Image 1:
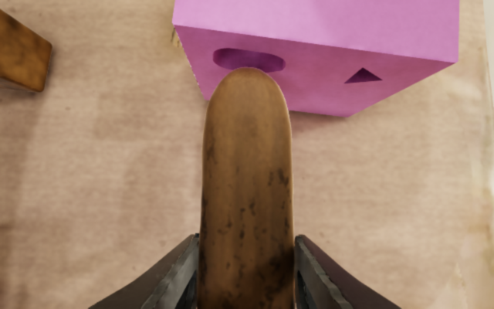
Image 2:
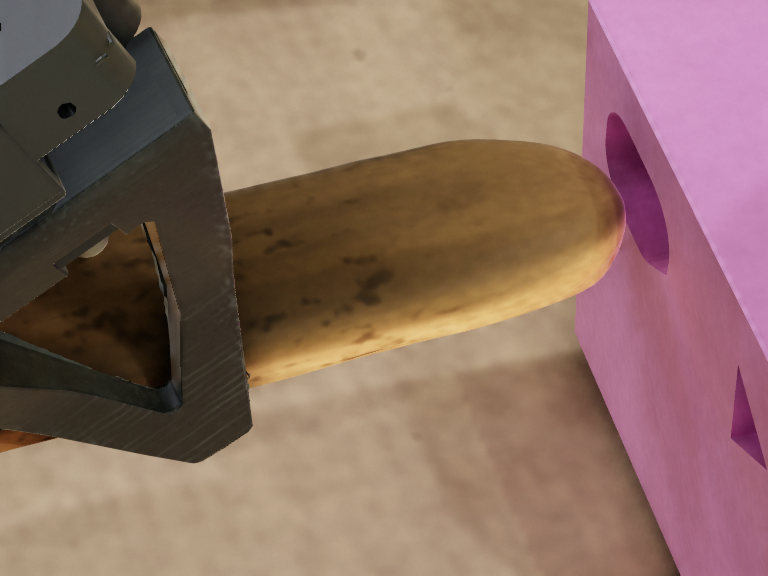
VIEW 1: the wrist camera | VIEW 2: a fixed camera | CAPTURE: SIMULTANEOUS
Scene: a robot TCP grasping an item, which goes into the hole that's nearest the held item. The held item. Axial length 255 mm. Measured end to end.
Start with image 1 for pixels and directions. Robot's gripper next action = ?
Swing the item's rear end 6° left, pivoting on its leading end. Then guide it straight in.
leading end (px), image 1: (248,69)
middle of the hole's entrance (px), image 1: (248,62)
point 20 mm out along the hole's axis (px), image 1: (244,106)
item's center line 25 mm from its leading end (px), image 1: (247,123)
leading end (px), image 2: (619,201)
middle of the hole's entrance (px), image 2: (636,197)
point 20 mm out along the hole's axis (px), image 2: (520,220)
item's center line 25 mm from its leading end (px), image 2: (478,236)
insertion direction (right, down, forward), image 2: [0.97, -0.19, 0.17]
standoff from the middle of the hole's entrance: 3.0 mm
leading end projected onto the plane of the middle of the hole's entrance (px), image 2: (636,197)
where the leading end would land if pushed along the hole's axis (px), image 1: (248,62)
